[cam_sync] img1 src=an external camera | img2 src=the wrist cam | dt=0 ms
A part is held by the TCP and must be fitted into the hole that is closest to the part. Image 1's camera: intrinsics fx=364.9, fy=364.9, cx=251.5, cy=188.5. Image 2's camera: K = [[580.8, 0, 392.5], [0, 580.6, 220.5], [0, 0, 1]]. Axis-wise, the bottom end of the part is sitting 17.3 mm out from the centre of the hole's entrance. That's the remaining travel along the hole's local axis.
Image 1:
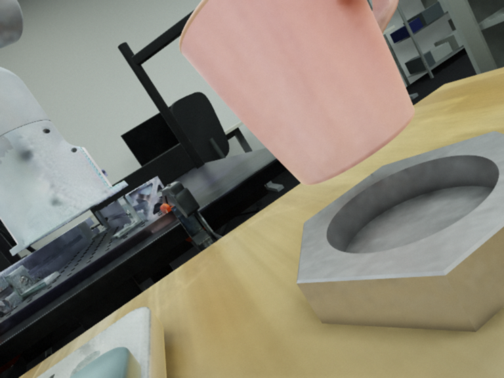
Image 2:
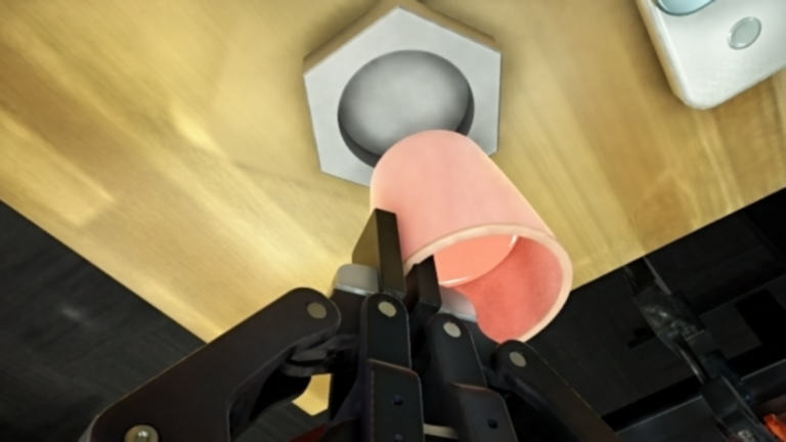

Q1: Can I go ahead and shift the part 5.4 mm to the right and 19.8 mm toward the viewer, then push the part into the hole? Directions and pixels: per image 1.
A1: Not yet. Swing the part's back end 5 deg to the right and 3 deg toward the viewer, pivoting on its leading end. Then make that move, and slide it straight in.
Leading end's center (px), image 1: (356, 150)
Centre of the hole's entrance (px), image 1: (402, 200)
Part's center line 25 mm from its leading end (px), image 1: (318, 94)
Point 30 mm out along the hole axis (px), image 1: (359, 120)
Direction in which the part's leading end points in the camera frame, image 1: [0.59, 0.80, 0.11]
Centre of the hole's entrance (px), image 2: (406, 116)
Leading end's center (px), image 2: (428, 179)
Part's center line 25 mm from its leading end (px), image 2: (444, 219)
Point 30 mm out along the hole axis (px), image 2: (415, 155)
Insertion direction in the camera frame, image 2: [-0.09, -0.62, 0.78]
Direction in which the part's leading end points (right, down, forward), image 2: [-0.18, -0.64, 0.74]
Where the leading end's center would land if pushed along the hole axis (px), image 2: (422, 156)
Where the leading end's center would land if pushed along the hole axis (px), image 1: (377, 188)

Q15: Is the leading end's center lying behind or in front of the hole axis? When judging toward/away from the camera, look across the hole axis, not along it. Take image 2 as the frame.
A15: Behind

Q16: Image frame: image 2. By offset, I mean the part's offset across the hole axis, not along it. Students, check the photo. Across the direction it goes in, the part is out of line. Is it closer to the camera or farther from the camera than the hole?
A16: Farther
